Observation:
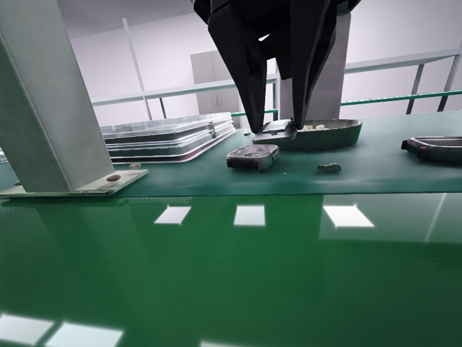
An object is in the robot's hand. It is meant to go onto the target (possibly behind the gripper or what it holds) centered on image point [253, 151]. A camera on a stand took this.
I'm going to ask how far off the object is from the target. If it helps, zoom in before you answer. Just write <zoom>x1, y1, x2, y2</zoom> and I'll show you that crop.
<zoom>210, 50, 380, 220</zoom>
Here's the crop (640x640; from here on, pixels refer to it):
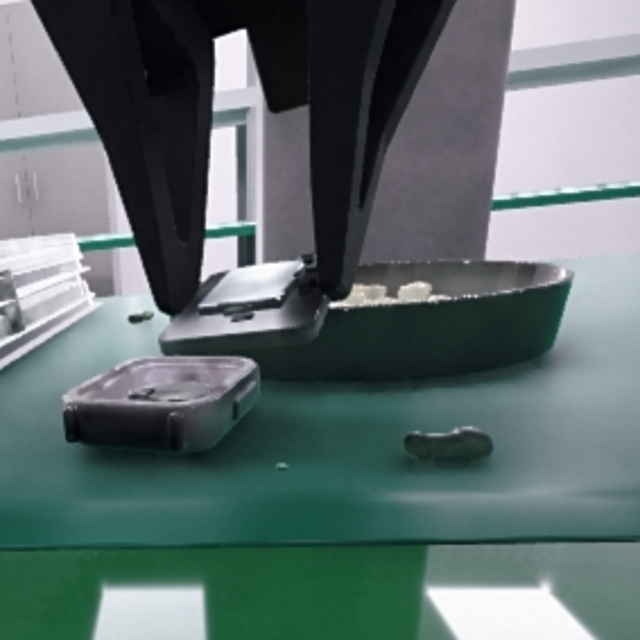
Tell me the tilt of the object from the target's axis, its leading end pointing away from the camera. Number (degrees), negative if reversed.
+11.2
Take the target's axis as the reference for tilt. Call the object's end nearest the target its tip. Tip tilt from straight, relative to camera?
11.2° away from the camera.
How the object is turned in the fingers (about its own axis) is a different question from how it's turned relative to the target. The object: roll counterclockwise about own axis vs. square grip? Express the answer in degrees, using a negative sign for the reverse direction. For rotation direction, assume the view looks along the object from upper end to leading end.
-1.0
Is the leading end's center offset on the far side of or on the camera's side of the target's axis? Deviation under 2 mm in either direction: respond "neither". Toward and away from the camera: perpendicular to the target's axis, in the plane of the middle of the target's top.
camera's side
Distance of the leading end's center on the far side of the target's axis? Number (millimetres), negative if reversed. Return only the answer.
-6.5
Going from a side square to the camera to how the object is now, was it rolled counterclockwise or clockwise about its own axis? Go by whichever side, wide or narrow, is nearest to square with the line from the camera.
clockwise
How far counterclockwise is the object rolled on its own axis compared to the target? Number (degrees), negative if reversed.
+0.5
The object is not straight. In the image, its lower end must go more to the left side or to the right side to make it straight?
left
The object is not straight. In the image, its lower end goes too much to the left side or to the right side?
right
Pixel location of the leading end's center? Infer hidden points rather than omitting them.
[255, 310]
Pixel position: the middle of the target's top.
[164, 383]
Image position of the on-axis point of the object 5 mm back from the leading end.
[251, 286]
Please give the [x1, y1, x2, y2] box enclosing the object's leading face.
[156, 267, 346, 358]
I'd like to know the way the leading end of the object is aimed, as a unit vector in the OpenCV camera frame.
[0.29, 0.83, 0.48]
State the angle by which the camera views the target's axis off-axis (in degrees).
76.2
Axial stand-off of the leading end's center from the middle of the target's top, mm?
15.5 mm
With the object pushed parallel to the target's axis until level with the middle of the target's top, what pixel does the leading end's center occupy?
[255, 385]
